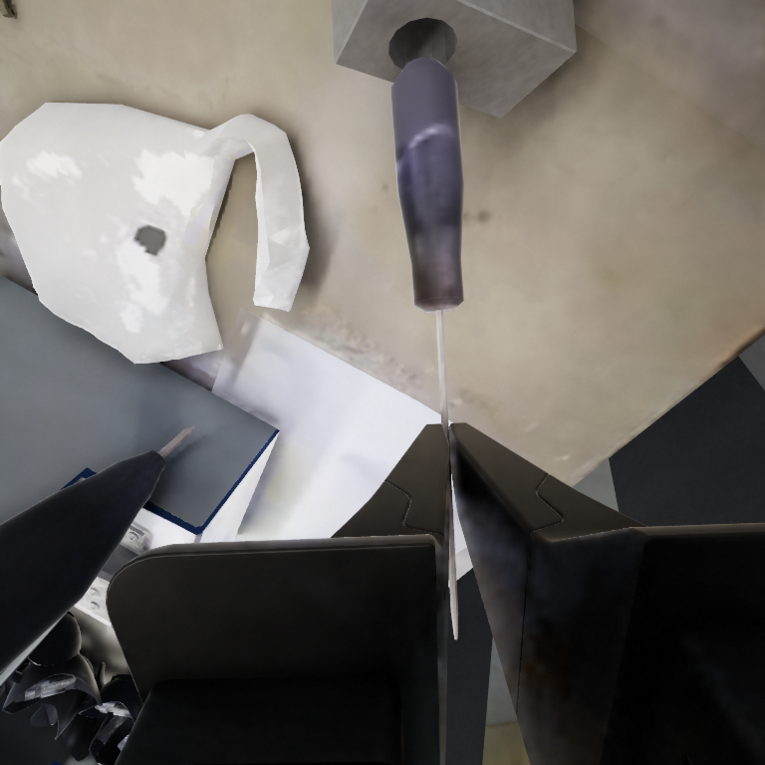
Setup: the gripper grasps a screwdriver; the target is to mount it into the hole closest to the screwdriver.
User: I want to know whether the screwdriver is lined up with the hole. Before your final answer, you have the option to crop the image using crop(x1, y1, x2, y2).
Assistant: crop(210, 0, 640, 430)
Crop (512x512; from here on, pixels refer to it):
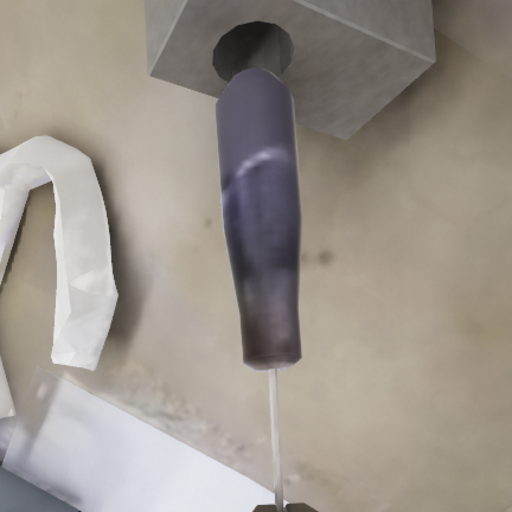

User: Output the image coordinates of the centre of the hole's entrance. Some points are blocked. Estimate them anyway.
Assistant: (252,56)

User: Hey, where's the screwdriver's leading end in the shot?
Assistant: (252,84)

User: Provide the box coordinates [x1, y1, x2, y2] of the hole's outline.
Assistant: [212, 21, 293, 86]

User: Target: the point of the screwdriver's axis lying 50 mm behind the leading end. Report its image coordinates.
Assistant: (269,331)

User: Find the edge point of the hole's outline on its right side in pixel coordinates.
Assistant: (294,50)

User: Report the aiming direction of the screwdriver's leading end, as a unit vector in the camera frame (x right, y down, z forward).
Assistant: [-0.07, -1.00, 0.01]

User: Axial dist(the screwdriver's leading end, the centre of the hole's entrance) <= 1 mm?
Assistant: no

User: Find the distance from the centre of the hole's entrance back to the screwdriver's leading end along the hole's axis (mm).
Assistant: 6 mm

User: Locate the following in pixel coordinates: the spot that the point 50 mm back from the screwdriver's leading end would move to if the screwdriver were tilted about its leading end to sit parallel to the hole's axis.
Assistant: (265,328)

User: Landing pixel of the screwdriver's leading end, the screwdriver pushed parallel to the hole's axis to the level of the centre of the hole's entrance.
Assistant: (250,55)

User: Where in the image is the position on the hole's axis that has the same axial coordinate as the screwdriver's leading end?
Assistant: (254,85)

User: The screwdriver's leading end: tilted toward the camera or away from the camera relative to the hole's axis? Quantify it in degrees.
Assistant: toward, 3°

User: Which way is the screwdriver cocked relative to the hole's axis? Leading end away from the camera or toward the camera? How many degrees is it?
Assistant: toward, 3°

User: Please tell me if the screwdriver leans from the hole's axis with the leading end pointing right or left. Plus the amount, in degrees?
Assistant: left, 1°

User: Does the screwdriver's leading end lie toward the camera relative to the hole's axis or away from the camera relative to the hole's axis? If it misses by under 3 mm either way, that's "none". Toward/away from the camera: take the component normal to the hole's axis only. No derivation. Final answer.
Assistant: none

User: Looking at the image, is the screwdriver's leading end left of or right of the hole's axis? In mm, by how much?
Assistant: 0 mm
